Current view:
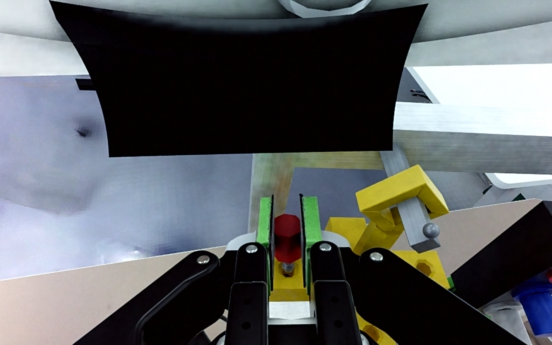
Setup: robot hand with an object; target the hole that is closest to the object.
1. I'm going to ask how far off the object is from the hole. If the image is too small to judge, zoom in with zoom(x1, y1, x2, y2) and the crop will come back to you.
zoom(230, 200, 330, 300)
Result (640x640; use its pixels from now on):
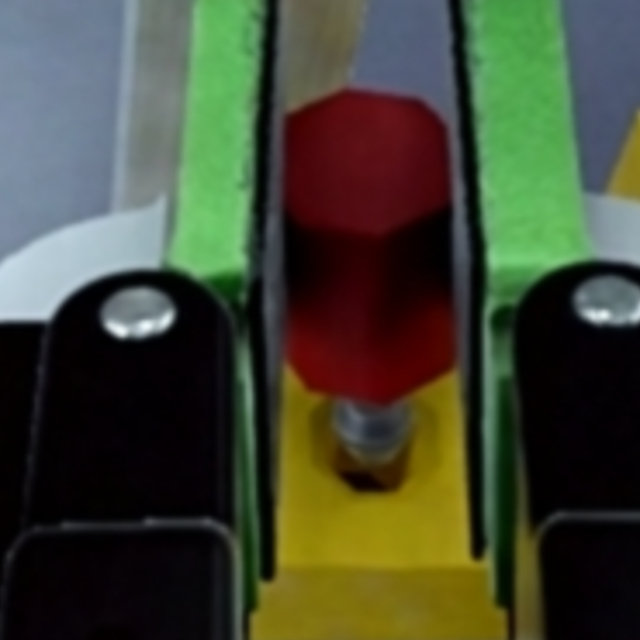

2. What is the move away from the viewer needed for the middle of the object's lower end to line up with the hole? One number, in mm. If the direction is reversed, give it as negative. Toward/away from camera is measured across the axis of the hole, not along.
2.1

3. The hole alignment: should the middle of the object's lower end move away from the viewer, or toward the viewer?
Away

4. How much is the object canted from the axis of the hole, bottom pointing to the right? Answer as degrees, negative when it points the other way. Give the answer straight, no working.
12

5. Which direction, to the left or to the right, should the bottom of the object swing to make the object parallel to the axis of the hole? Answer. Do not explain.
Left

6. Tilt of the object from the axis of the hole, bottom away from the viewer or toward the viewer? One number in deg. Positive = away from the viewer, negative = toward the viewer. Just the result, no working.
-10

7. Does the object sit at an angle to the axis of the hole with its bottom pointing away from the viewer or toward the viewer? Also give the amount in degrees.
Toward, 10°
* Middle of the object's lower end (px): (374, 450)
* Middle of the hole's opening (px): (375, 438)
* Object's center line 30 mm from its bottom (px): (365, 225)
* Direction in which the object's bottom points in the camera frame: [0.05, 0.79, 0.61]
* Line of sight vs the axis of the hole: 25°
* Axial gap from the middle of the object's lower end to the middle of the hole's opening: 2.0 mm
